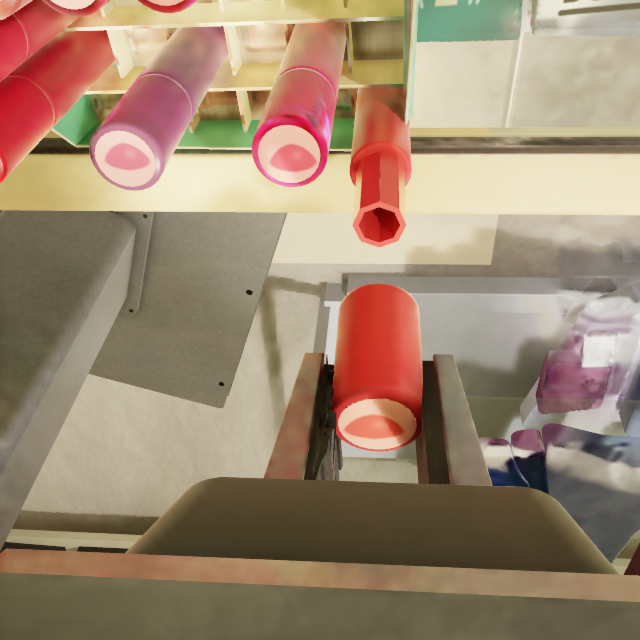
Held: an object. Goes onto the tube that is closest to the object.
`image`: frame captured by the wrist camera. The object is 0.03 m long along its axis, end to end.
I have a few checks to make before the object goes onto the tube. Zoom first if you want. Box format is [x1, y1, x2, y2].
[180, 150, 550, 520]
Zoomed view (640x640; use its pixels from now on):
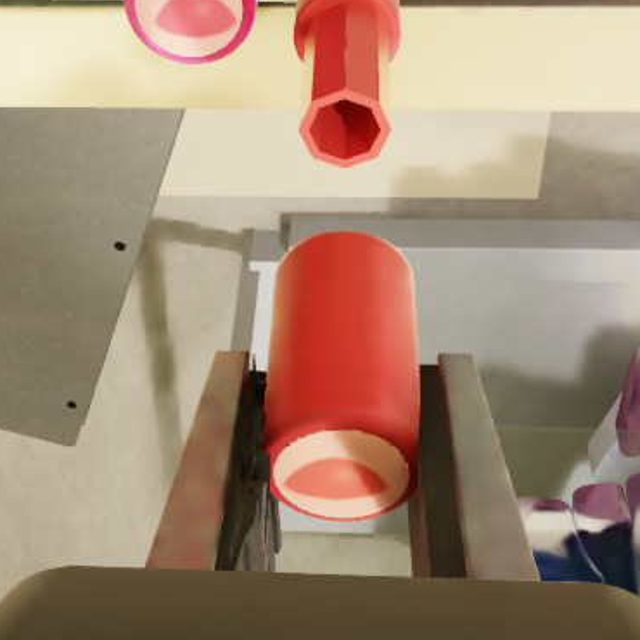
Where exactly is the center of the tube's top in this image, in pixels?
x=344, y=130
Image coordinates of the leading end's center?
x=343, y=282
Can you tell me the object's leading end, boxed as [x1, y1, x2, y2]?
[274, 227, 414, 333]
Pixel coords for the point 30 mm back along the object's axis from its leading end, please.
x=340, y=474
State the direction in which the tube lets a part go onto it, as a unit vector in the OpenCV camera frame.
[0.08, -0.65, 0.75]
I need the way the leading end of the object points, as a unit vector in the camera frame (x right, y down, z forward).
[0.08, -0.66, 0.75]
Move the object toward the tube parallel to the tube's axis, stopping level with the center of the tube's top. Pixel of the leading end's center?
x=346, y=151
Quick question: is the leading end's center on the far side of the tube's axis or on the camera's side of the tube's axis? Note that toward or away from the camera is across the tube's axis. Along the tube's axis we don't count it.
Far side
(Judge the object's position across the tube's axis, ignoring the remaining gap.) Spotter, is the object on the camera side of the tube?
No
